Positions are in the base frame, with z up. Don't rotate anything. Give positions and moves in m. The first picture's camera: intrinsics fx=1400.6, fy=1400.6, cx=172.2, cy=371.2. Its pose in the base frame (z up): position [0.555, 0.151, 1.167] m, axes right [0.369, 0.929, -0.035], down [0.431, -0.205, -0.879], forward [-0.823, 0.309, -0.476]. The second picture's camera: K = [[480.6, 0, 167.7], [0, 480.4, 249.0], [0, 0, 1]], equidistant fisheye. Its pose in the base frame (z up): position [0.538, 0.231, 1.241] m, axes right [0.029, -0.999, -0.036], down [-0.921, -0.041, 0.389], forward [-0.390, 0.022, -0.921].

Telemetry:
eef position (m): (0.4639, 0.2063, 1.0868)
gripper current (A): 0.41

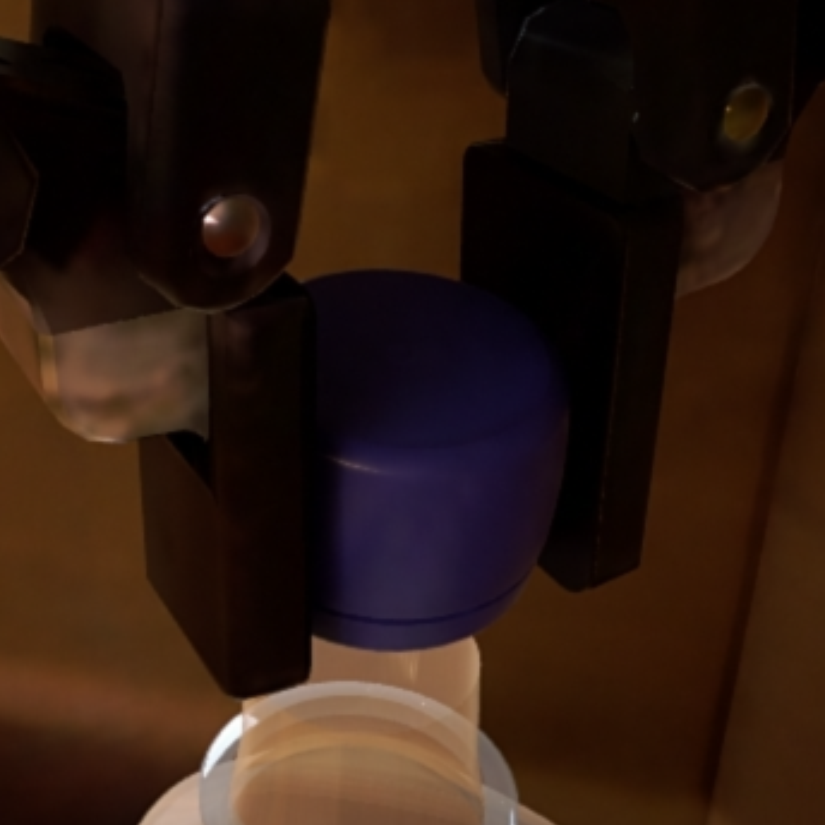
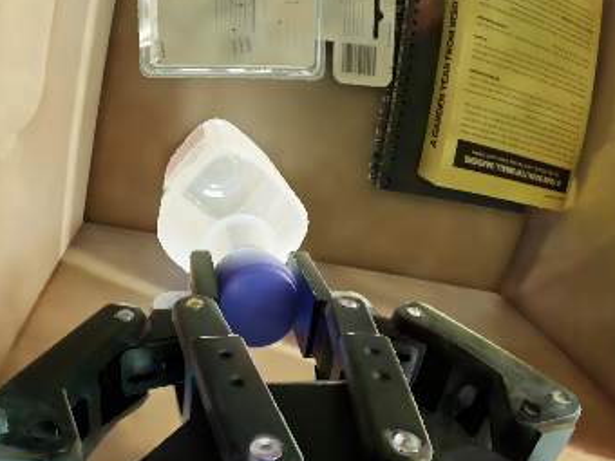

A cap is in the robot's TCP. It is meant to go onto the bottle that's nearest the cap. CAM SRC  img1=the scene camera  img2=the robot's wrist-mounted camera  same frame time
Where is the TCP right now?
(0.4639, 0.2063, 1.0868)

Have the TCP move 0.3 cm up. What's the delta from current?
(0.0000, 0.0000, 0.0030)
